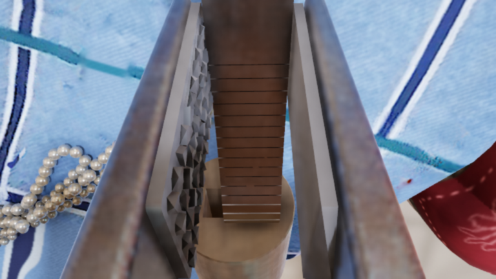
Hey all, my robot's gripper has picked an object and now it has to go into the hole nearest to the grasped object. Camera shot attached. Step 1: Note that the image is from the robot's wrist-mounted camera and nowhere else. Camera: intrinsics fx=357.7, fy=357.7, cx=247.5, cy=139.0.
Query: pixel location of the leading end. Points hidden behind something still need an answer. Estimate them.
(251, 219)
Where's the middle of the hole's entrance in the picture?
(234, 202)
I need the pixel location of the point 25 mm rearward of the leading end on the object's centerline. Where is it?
(250, 164)
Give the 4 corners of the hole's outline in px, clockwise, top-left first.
(205, 188), (265, 189), (265, 218), (202, 217)
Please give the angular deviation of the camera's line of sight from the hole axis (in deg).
27.8
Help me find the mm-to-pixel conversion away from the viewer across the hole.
2.6
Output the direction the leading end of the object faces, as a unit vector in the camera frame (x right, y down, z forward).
[0.02, 0.78, 0.63]
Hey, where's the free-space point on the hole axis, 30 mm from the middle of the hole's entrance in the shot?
(229, 152)
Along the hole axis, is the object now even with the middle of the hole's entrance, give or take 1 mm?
yes
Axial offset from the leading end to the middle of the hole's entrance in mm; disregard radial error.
0.1 mm
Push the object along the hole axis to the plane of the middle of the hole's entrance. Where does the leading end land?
(251, 219)
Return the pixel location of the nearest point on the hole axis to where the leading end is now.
(234, 202)
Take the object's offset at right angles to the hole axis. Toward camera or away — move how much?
6.7 mm away from the camera.
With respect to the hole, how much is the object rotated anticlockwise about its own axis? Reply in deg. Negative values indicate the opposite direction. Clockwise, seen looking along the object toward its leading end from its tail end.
1.2
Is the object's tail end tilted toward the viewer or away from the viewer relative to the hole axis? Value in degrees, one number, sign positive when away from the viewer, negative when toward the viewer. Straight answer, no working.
13.5
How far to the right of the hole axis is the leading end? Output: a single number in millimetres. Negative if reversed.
5.5
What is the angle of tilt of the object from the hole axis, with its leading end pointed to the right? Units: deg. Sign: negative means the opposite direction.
-0.9
